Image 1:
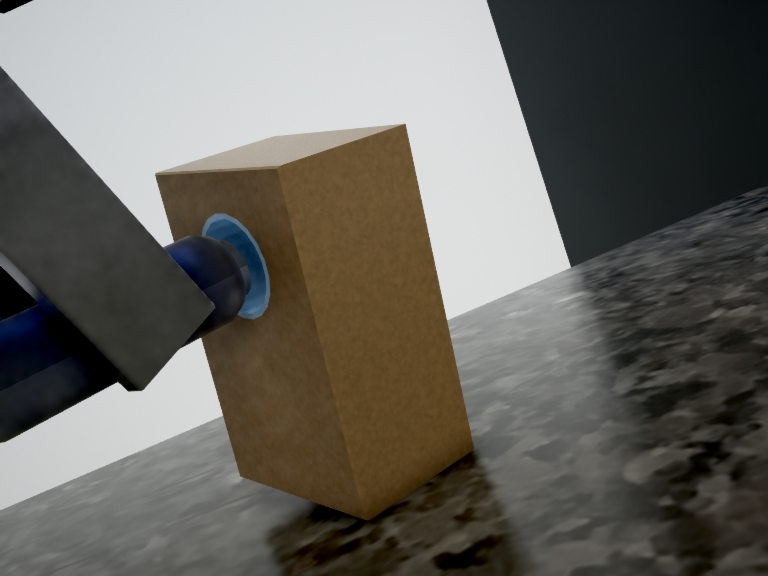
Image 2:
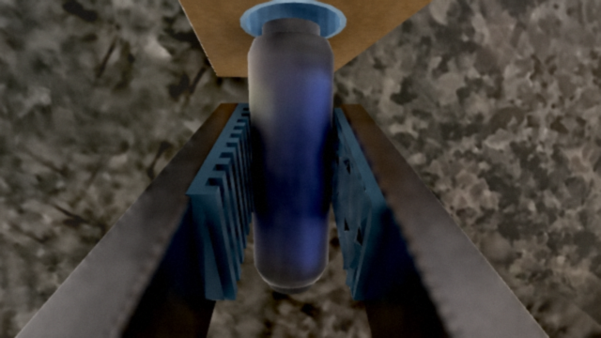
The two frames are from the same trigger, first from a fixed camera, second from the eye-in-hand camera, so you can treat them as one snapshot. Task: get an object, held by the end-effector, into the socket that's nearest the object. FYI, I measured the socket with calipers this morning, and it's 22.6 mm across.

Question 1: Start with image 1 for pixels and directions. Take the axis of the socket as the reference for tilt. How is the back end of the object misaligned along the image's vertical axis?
Tilted down
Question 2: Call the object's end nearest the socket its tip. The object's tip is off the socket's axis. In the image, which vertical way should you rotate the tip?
Down
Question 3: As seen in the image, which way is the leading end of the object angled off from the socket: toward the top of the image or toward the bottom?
top
